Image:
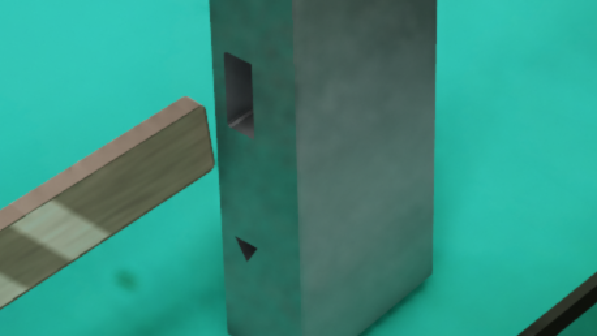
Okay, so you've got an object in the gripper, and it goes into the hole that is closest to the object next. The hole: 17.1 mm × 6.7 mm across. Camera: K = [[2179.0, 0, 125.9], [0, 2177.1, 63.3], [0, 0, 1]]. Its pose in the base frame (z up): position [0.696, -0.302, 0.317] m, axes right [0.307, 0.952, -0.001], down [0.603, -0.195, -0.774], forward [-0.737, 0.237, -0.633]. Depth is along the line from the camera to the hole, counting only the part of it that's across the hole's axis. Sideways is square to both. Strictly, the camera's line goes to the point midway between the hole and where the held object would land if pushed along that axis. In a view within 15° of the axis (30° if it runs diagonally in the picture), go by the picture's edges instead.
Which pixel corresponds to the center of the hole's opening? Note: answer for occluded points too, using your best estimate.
[239, 95]
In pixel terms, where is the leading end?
[202, 129]
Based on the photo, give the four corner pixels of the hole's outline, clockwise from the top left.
[223, 50], [251, 64], [254, 140], [227, 126]
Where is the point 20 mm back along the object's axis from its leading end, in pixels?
[117, 183]
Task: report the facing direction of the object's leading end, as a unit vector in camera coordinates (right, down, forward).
[0.78, -0.47, 0.41]
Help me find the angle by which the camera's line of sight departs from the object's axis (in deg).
65
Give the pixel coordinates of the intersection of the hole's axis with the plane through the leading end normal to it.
[219, 109]
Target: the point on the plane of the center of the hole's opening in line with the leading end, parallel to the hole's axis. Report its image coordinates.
[222, 115]
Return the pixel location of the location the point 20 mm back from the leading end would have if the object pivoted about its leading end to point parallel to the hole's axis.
[126, 182]
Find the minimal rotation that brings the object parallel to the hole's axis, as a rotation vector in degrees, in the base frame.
[-5, -3, 8]
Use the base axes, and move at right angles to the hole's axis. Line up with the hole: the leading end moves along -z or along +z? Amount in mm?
7 mm +z
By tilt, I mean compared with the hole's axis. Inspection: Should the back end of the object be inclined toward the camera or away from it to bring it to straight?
The back end should be inclined 9° toward the camera.
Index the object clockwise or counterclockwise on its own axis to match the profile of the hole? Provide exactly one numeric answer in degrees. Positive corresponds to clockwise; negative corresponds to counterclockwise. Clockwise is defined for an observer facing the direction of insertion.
4
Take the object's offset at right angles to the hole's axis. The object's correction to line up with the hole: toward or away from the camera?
Toward
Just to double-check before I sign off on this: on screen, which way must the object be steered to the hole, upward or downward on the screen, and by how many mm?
Upward, 1 mm
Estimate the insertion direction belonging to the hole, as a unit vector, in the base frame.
[-0.47, 0.88, 0.00]
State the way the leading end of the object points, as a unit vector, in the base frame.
[-0.35, 0.93, 0.11]
